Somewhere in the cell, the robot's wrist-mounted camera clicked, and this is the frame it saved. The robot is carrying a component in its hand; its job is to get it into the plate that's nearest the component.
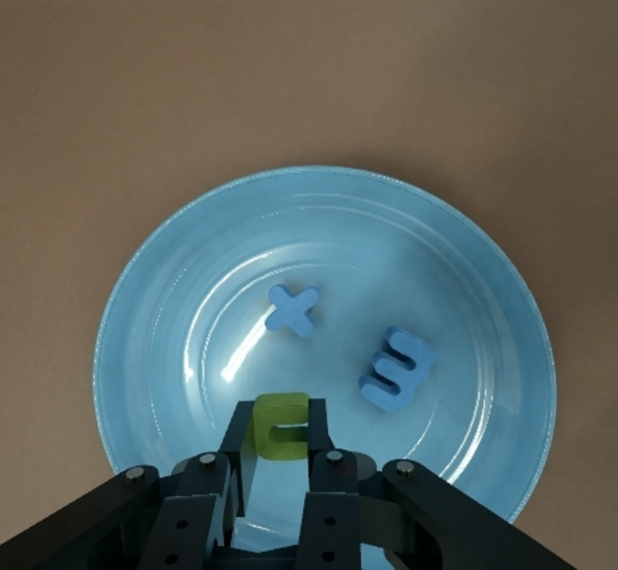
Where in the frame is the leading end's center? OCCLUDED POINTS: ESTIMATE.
[284, 418]
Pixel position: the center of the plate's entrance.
[311, 404]
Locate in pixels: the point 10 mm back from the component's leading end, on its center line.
[282, 431]
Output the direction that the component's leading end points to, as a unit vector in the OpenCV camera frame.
[0.04, -0.16, 0.99]
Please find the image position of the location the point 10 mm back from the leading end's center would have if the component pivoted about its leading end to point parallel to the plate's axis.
[280, 431]
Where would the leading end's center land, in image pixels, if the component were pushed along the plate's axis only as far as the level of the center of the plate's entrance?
[289, 402]
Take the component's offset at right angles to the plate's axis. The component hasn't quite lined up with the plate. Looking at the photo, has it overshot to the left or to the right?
It has overshot to the left.
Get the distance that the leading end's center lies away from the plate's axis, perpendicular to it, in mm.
10 mm
